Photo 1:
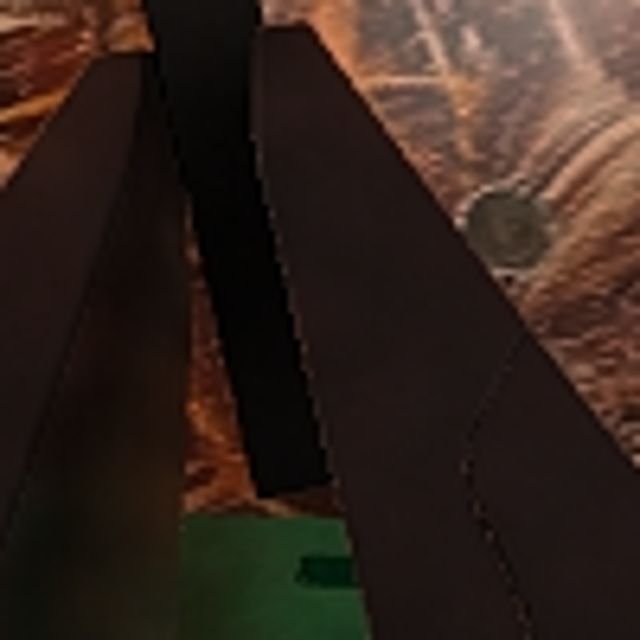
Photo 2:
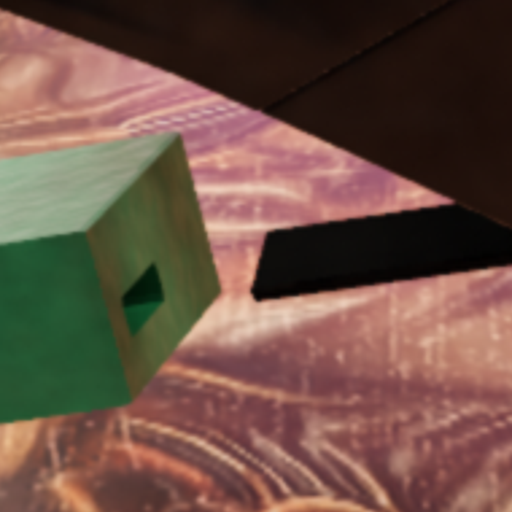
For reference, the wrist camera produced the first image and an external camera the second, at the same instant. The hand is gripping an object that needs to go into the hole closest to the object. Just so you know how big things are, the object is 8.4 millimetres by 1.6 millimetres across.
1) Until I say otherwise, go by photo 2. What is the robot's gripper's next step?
Turn the object 21° clockwise, as seen from its tail end. Shift the object 1.2 mm toward the bottom of the picture and 2.3 mm to the near side. Then guide it straight in.

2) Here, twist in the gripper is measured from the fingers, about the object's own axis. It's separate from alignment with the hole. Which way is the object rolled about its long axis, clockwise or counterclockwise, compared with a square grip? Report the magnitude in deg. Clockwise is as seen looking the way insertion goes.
7° counterclockwise

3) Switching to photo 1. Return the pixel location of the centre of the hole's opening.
(353, 571)

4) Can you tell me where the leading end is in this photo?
(302, 487)

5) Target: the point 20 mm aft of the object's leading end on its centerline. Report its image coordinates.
(262, 293)

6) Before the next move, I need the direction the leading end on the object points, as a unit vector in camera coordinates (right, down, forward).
[0.16, 0.91, 0.38]

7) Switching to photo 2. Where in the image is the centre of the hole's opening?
(143, 299)

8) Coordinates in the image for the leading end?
(260, 266)

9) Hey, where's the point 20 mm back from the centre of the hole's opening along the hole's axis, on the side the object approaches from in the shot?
(362, 264)

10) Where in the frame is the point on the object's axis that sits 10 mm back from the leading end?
(369, 250)

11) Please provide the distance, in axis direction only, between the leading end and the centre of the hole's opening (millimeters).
10.2

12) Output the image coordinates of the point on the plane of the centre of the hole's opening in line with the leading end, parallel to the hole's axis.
(149, 283)

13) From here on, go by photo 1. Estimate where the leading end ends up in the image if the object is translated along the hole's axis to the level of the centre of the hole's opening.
(324, 574)

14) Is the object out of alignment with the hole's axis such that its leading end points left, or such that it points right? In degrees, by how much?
2° left

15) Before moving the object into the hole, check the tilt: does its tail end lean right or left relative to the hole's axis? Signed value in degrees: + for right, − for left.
2
